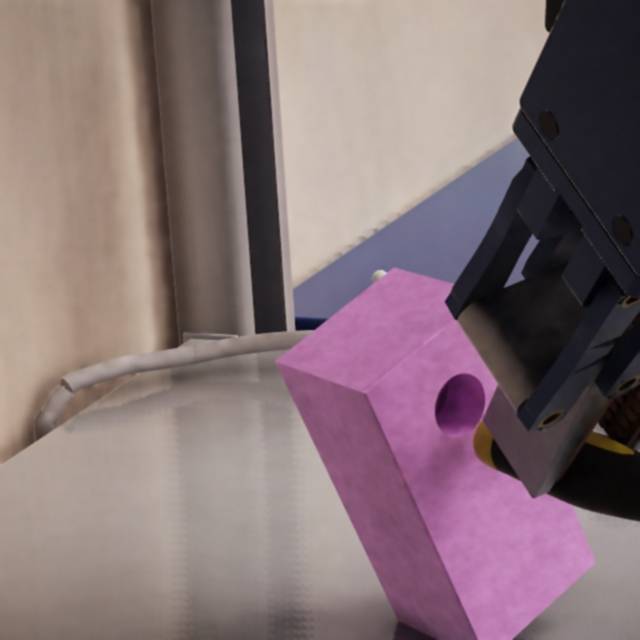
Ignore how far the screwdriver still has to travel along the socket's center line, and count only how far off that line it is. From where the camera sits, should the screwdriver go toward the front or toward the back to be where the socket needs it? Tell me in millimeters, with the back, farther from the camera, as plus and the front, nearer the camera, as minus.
-5.8 mm

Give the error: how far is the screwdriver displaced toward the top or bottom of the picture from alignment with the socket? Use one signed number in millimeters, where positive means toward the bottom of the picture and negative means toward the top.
+4.8 mm

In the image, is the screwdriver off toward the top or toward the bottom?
Bottom

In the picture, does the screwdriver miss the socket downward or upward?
It misses downward in the picture.
